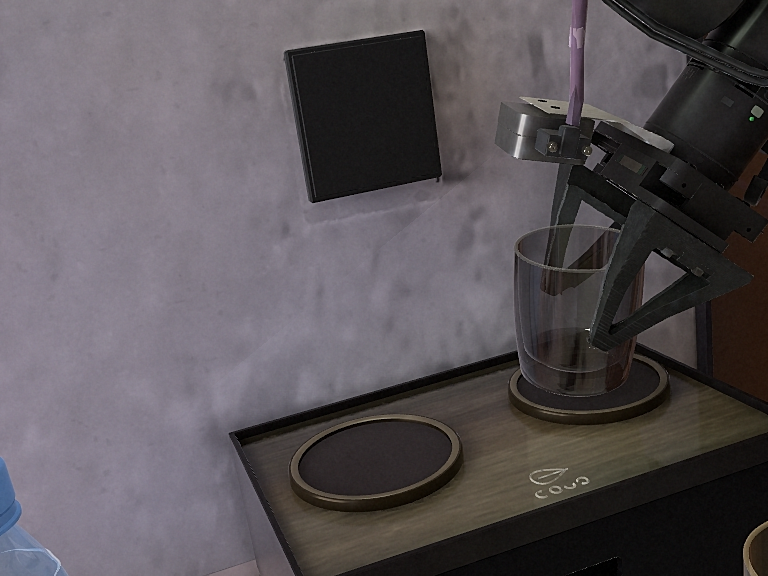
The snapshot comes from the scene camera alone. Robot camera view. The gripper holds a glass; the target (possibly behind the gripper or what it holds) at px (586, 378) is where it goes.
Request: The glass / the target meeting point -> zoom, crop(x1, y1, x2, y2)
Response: crop(410, 220, 700, 510)
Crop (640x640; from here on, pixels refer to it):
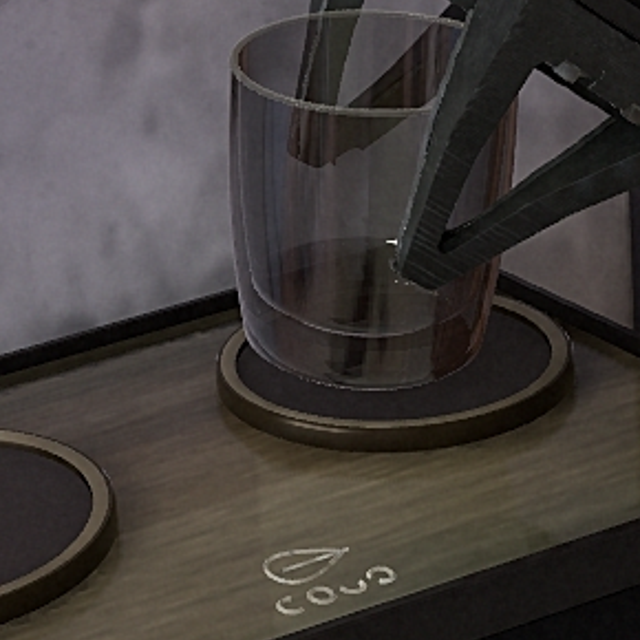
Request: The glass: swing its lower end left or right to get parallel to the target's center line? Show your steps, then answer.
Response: Lower end at (361, 332)
50 mm back along its center line: (368, 162)
If it were straight, that would be at (347, 155)
The difference has a component of 20.6 px right
At about 3.98 px/mm, that's 20.6 / 3.98 = 5.2 mm
Its back end leans asin(5.2 / 50) = 6° that way, so its lower end points left
=> right
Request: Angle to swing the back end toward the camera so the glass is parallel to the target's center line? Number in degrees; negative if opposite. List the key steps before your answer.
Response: Lower end at (361, 332)
50 mm back along its center line: (368, 162)
If it were straight, that would be at (347, 155)
The difference has a component of 6.3 px toward the camera
At about 1.24 px/mm, that's 6.3 / 1.24 = 5.1 mm
Its back end leans asin(5.1 / 50) = 6° that way, so its lower end points away from the camera
=> -6
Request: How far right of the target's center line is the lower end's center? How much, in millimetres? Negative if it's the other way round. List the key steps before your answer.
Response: Lower end at (361, 332), target at (389, 349)
Gap along the axis ≈ 6.3 mm
Pushed straight in, it lands at (363, 354)
Its miss has a component of 26.8 px left
Scale that way ≈ 3.83 px/mm
Offset = 26.8 / 3.83 = 7.0 mm
=> -7.0
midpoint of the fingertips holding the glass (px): (357, 211)
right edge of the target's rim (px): (553, 340)
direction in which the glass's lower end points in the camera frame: [0.06, 0.91, 0.40]
